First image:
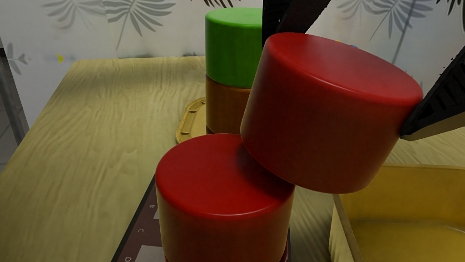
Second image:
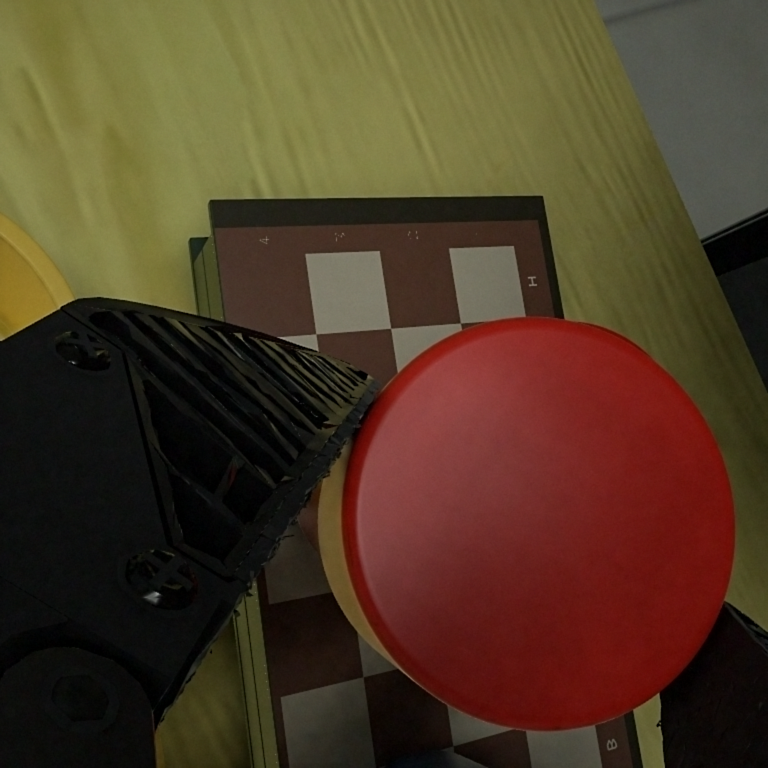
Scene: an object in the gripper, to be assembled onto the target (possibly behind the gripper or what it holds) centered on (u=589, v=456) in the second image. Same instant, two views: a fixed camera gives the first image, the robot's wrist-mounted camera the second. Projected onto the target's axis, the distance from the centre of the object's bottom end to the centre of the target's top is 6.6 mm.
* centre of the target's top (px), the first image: (226, 166)
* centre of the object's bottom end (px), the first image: (305, 147)
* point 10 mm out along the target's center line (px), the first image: (226, 144)
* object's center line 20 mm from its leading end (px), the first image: (324, 103)
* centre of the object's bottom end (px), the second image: (474, 521)
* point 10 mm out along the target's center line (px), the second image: (621, 451)
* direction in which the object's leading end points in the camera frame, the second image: [-0.17, 0.17, 0.97]
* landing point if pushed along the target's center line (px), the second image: (457, 522)
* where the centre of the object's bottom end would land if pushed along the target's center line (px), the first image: (303, 161)
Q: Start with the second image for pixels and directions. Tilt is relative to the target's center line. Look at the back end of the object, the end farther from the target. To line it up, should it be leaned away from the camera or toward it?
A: Away
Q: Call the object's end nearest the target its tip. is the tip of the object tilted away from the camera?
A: yes
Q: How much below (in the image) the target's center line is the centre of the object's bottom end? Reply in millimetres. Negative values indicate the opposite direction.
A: 8.9
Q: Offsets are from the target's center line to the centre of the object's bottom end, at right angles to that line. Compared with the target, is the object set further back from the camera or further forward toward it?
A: Further forward
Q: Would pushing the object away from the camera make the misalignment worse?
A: No
